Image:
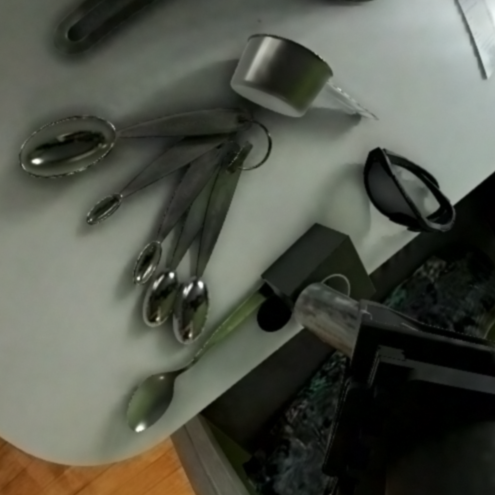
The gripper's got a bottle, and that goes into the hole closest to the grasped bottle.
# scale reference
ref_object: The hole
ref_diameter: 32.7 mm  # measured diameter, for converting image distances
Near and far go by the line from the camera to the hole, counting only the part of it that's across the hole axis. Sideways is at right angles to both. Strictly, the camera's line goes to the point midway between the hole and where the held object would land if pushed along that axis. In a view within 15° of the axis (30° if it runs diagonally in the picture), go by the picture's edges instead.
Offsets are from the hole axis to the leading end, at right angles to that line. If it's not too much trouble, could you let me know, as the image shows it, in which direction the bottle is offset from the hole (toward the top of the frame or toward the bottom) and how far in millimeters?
Toward the bottom of the frame, 12 mm

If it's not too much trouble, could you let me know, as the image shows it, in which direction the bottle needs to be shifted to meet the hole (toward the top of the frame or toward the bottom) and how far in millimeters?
Toward the top of the frame, 12 mm

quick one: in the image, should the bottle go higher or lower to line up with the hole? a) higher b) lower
a

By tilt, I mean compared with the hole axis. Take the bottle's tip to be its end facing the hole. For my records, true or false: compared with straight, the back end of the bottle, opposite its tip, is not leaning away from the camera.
False

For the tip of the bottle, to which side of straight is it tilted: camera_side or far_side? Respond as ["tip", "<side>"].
["tip", "camera_side"]

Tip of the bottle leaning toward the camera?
Yes

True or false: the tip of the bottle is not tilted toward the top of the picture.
True

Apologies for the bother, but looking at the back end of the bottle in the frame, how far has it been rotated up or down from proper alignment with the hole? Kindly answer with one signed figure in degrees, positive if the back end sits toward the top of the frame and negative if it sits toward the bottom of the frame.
+3°

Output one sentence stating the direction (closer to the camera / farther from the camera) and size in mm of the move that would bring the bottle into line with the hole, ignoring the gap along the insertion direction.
Move it 15 mm farther from the camera.

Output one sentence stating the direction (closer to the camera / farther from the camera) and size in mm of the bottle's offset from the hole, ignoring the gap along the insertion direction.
The bottle is 15 mm closer to the camera.

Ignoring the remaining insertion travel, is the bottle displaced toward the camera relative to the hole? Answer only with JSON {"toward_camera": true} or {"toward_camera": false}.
{"toward_camera": true}
